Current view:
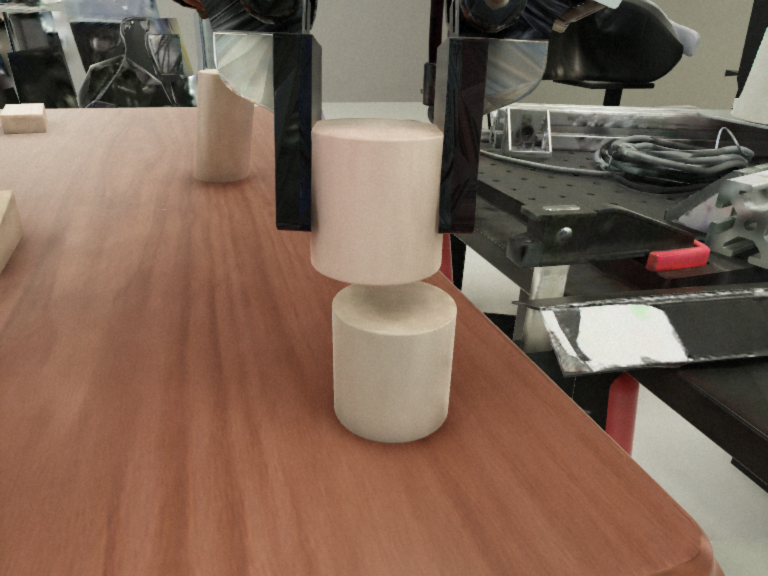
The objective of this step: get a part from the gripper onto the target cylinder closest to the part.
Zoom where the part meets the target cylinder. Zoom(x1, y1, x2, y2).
zoom(200, 0, 570, 370)
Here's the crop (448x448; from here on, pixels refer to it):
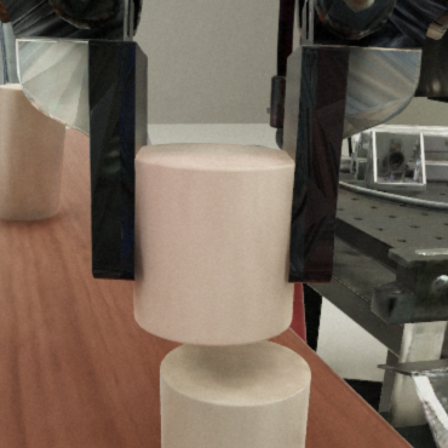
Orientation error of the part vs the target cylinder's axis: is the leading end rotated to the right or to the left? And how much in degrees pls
0°
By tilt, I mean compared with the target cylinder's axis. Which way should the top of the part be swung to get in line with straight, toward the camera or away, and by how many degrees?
Toward the camera, 2°
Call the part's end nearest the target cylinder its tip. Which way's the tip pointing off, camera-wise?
Toward the camera.
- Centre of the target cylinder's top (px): (235, 366)
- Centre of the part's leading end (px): (213, 316)
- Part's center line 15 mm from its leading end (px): (215, 236)
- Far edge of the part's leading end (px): (215, 291)
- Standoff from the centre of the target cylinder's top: 10.0 mm
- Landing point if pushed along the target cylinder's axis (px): (211, 364)
